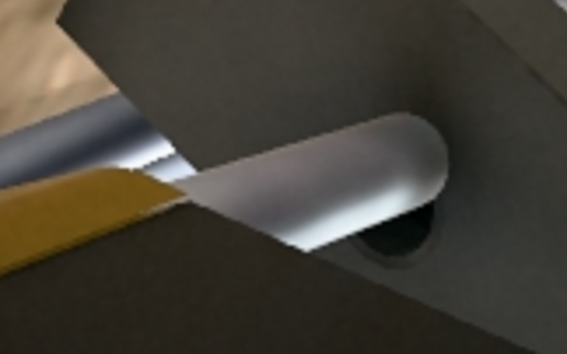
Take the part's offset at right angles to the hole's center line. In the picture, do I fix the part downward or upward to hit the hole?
Fix it downward in the picture.
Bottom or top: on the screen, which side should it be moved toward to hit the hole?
bottom
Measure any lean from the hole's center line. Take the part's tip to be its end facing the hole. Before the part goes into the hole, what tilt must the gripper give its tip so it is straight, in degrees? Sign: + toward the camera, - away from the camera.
+9.5°
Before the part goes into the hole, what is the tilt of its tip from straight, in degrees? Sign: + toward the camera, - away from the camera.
-9.5°
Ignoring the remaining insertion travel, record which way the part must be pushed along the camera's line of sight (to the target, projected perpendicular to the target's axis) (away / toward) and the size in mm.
Away, 5.8 mm
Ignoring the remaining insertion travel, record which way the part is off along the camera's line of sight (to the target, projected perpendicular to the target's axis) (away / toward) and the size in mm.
Toward, 5.8 mm
